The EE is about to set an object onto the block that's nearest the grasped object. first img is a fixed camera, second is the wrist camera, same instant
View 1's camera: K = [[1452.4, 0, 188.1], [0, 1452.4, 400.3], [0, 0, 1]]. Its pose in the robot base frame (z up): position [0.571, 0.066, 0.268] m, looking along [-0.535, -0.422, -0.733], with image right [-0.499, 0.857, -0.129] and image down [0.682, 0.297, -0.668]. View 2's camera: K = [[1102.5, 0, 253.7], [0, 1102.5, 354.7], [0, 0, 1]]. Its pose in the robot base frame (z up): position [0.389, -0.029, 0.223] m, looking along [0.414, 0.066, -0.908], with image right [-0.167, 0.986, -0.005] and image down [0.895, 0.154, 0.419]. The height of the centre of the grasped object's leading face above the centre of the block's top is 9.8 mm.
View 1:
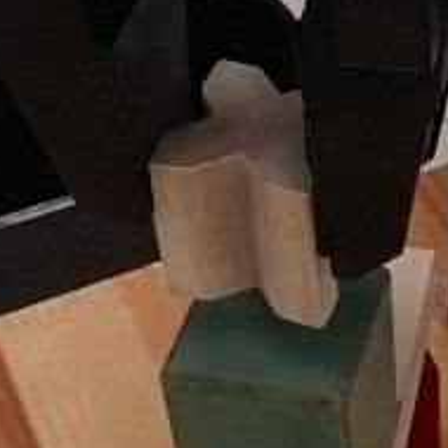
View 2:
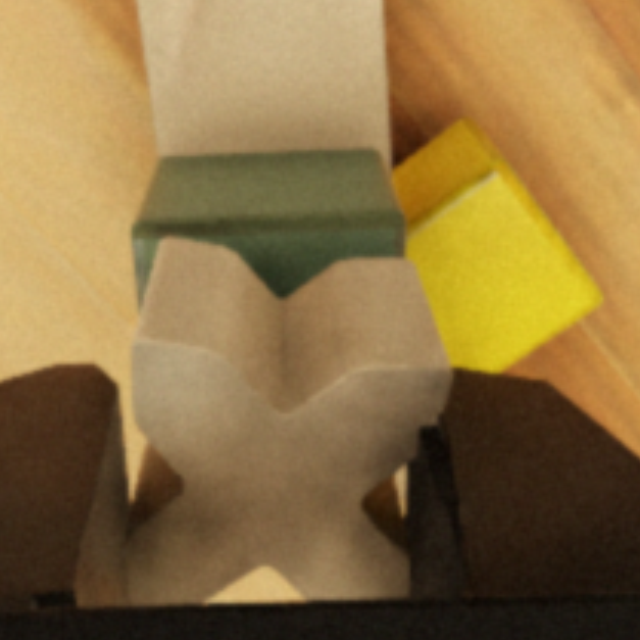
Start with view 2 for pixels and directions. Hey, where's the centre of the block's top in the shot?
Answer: (272,350)
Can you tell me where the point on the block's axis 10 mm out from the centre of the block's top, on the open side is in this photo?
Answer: (273,392)
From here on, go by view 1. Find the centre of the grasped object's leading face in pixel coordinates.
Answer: (277,257)
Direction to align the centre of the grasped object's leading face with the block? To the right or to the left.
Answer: Left
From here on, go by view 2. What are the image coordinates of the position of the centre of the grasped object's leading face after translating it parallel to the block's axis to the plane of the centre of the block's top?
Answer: (273,325)
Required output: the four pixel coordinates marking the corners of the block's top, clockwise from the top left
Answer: (127,224), (408,213), (404,465), (151,473)
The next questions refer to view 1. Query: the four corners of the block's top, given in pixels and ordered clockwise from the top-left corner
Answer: (215,241), (393,263), (345,405), (154,375)
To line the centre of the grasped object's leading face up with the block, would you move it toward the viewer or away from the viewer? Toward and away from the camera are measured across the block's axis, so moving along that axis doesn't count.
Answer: Toward
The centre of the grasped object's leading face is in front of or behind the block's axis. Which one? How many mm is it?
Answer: Behind, 3 mm
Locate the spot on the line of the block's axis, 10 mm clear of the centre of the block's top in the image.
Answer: (270,269)
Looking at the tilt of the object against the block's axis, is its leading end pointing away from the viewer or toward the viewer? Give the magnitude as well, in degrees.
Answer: 0 deg
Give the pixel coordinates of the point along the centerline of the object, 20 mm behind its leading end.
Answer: (264,148)
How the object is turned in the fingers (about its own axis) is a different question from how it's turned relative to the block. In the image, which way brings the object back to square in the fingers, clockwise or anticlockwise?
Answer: anticlockwise
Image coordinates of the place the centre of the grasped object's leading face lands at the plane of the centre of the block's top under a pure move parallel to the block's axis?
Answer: (283,304)
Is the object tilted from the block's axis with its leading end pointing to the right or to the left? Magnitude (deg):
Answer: 0 deg
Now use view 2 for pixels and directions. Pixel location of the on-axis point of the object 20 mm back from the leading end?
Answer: (275,466)
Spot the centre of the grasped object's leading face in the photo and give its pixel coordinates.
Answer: (274,364)
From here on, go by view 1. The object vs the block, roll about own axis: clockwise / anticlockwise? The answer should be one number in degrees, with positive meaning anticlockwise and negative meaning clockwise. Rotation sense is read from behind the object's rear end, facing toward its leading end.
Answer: -8
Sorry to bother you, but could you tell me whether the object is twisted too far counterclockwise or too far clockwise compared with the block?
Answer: Clockwise
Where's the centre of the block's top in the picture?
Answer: (276,318)
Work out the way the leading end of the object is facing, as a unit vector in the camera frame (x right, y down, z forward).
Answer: [0.13, 0.67, 0.73]
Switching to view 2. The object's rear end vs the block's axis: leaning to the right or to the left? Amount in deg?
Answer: 0 deg
